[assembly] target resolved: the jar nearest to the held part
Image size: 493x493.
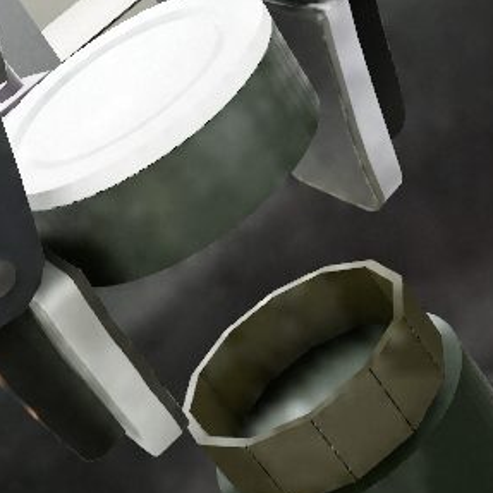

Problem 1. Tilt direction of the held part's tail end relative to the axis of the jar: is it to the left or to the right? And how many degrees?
Right, 1°
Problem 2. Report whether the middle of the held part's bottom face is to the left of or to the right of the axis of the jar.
Right
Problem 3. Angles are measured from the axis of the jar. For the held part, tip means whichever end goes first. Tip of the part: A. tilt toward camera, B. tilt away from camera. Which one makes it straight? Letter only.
A
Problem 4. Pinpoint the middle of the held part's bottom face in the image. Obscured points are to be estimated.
(181, 174)
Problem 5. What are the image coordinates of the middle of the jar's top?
(288, 347)
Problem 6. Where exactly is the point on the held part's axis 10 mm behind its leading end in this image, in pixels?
(137, 114)
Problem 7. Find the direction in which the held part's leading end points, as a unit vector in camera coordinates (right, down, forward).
[0.52, 0.72, 0.47]
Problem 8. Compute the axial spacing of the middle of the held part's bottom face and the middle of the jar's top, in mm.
29 mm
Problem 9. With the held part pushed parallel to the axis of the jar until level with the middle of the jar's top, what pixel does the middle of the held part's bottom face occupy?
(302, 335)
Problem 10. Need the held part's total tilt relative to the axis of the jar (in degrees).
8°
